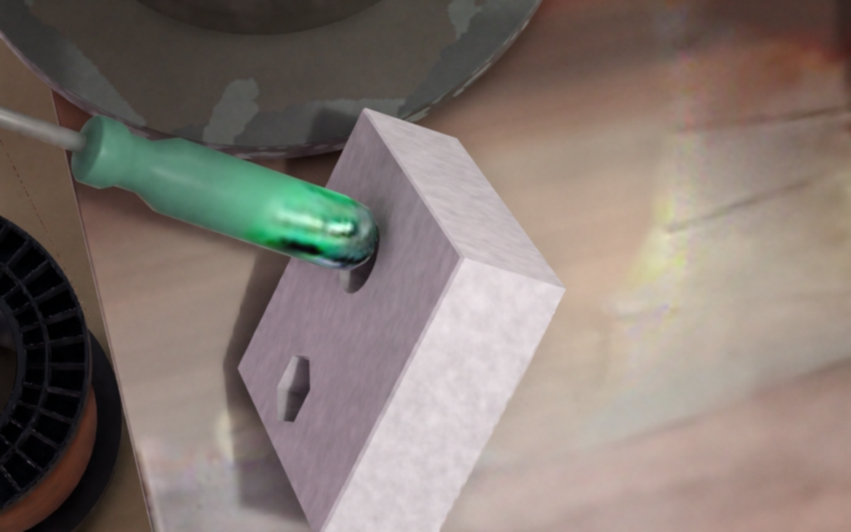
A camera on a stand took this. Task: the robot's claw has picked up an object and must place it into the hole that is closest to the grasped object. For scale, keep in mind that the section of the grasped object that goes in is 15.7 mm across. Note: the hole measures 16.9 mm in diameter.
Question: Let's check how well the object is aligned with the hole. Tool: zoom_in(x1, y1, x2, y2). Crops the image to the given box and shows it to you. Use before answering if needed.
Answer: zoom_in(150, 40, 480, 370)
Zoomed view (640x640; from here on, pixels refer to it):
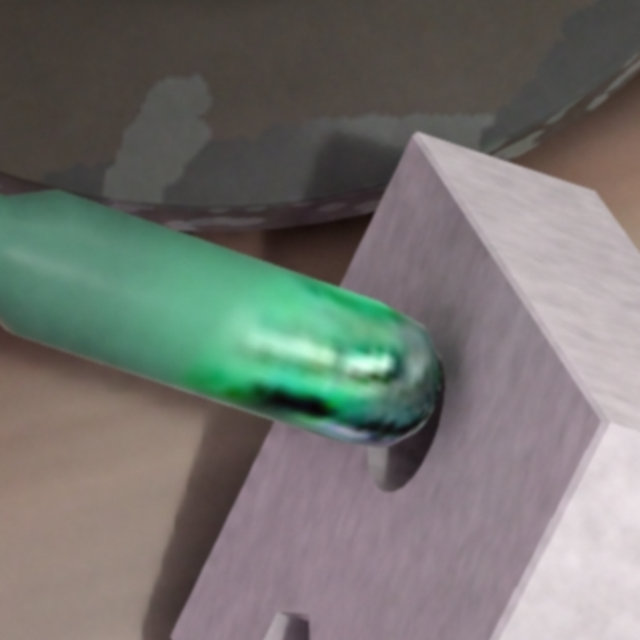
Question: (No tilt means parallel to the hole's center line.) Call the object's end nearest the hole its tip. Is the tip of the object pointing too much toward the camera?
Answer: No
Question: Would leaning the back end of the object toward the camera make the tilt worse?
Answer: Yes
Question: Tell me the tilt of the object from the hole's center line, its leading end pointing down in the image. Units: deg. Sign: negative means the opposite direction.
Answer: 1
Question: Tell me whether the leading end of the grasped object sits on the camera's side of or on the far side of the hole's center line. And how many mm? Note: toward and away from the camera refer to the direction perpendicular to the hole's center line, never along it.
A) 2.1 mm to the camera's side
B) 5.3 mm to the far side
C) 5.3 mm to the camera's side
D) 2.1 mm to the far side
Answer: C
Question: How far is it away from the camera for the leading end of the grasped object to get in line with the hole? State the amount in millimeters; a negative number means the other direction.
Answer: 5.3
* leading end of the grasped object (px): [417, 391]
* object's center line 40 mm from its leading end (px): [96, 284]
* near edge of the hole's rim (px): [438, 427]
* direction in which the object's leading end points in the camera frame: [0.82, 0.27, 0.50]
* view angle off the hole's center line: 65°
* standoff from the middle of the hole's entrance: 2.1 mm
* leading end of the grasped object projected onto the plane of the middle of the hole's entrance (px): [433, 396]
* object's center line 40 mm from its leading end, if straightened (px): [86, 290]
